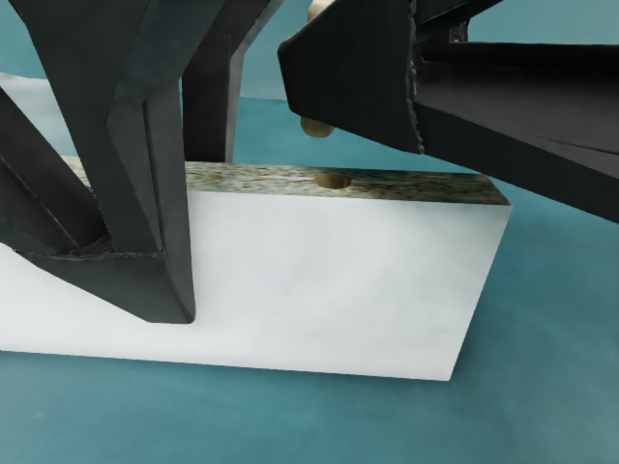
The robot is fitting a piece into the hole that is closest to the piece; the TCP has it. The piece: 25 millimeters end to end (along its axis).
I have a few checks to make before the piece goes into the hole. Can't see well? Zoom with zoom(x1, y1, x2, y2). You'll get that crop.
zoom(160, 0, 470, 310)
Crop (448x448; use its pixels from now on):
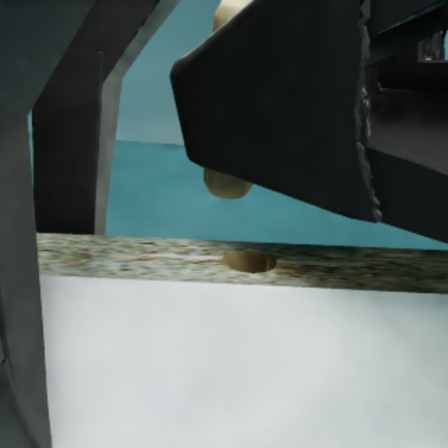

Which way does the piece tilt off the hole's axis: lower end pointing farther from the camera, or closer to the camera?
Farther

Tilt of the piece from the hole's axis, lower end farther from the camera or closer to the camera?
Farther
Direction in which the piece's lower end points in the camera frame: [-0.08, 0.75, 0.66]

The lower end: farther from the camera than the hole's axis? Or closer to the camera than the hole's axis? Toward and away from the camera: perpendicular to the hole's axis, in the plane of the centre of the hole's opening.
Farther

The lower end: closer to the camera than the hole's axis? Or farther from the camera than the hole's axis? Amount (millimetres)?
Farther, 7.3 mm
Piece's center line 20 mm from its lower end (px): (242, 44)

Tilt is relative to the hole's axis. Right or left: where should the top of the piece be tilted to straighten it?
left

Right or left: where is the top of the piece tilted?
right
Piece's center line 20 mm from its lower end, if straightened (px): (232, 40)
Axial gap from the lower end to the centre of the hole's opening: 8.2 mm
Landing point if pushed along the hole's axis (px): (226, 241)
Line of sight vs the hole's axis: 66°
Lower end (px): (227, 191)
